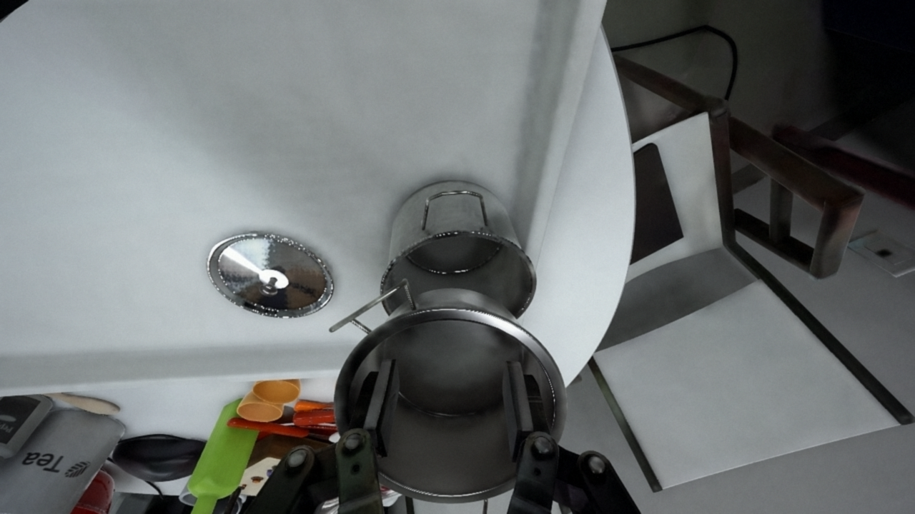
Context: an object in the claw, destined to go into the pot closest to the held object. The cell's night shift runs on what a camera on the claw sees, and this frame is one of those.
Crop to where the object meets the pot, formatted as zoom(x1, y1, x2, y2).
zoom(290, 94, 710, 514)
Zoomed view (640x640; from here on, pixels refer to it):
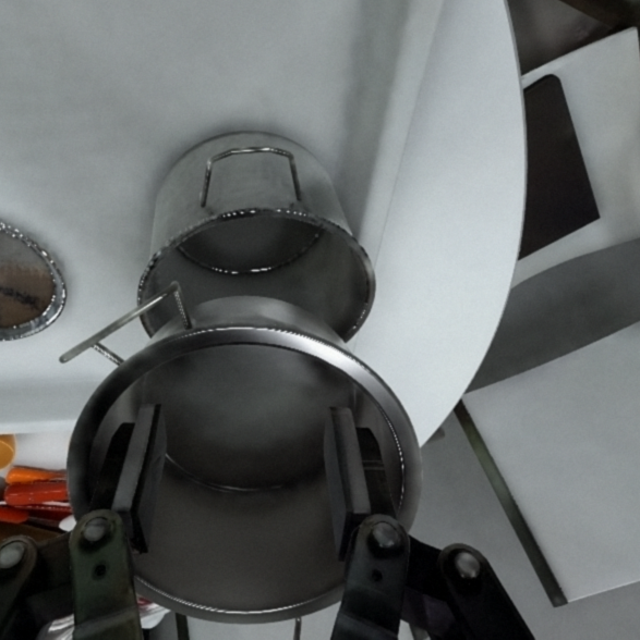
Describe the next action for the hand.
Tilt the object's tail end 3° to the right and 25° further from the camera, pivoting on its leading end. Move the object 0.84 cm to the right and 1.33 cm nearer to the camera. Then push it straight in.
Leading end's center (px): (246, 400)
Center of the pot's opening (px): (259, 306)
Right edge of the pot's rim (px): (369, 295)
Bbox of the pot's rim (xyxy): [146, 218, 368, 373]
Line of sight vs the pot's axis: 47°
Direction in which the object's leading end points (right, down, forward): [0.00, -0.26, 0.96]
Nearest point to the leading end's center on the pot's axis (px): (267, 376)
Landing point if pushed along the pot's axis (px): (241, 330)
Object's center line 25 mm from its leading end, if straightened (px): (252, 466)
